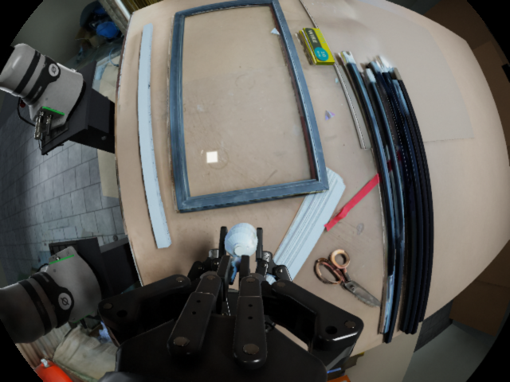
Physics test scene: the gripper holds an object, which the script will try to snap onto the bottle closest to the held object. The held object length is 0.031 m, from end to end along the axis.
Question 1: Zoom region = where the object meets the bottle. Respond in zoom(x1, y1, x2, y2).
zoom(180, 220, 280, 320)
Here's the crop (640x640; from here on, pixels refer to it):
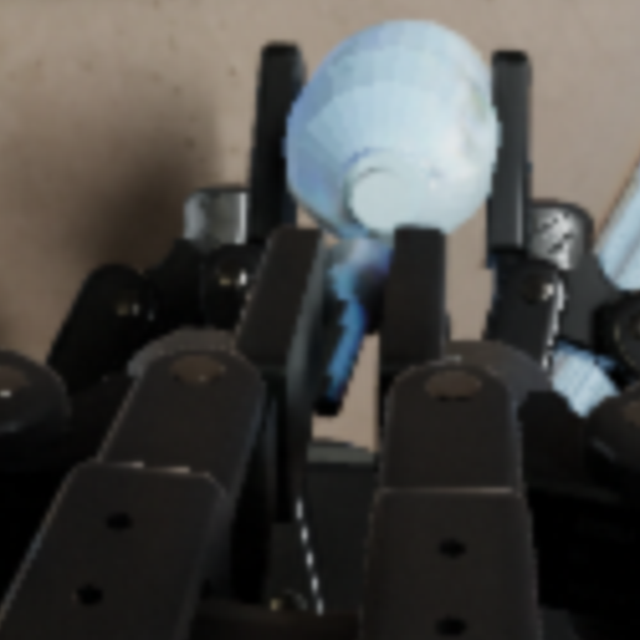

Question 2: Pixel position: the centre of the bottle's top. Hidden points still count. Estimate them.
[380, 200]

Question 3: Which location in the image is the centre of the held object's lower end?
[360, 281]

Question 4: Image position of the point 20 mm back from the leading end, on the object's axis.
[339, 354]

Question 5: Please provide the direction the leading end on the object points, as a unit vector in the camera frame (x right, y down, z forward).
[0.03, -0.09, 1.00]

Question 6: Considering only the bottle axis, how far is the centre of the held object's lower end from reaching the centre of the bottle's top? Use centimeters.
Unclear at this size: about 2 to 4 cm. A closer look would settle it.

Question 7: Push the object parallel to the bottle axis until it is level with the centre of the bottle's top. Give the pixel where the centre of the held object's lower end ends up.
[373, 224]

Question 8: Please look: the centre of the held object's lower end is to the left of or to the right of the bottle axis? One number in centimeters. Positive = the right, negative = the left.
0.0

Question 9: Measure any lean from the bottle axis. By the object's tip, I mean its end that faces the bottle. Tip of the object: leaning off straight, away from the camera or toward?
Toward

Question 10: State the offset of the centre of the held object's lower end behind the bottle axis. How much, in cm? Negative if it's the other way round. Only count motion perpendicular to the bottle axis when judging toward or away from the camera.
+0.4

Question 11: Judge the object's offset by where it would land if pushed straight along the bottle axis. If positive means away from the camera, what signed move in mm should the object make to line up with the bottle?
-4 mm

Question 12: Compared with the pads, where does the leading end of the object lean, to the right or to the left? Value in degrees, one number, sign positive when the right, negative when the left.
+3
